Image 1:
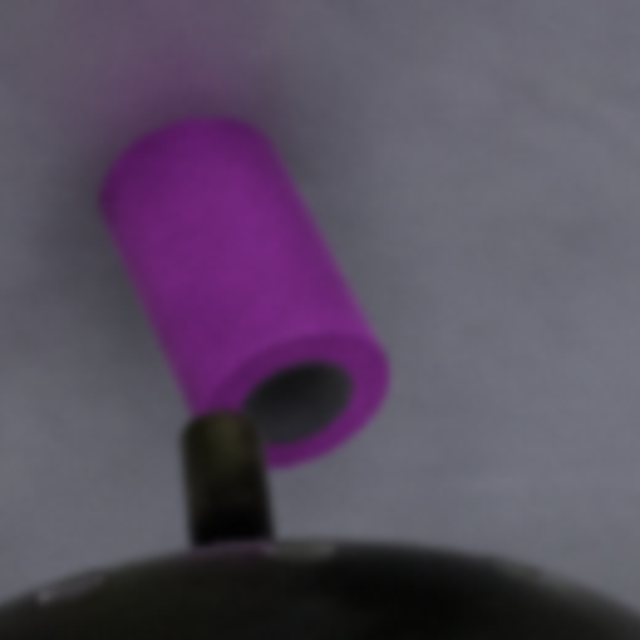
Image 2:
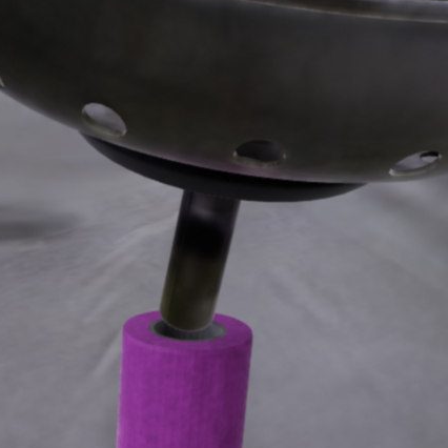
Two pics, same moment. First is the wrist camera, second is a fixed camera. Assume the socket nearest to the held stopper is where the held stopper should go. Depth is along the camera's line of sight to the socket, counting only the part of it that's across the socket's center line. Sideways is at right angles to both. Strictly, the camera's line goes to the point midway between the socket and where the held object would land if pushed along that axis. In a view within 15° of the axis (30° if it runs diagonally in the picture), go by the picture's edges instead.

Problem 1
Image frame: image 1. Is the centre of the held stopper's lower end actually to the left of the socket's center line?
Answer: yes
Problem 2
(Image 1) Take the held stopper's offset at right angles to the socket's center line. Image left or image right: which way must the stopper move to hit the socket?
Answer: Image right
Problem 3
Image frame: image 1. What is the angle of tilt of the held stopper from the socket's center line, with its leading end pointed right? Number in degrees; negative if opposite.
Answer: +13.7
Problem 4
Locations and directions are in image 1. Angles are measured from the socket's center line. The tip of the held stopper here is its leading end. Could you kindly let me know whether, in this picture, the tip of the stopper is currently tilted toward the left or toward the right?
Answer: The tip is tilted toward the right.
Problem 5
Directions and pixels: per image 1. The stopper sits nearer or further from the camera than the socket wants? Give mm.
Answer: Nearer, 7 mm.
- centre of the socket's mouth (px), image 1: (296, 403)
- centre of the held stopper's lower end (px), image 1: (219, 427)
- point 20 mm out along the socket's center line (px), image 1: (383, 588)
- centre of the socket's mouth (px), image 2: (187, 328)
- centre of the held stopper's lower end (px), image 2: (184, 321)
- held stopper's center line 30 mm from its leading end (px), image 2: (235, 87)
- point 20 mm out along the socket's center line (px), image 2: (198, 176)
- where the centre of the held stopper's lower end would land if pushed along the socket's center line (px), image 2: (182, 352)
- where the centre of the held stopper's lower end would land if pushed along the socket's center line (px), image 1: (202, 391)
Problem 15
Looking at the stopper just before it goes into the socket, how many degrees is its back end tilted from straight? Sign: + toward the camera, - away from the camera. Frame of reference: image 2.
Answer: +12.1°
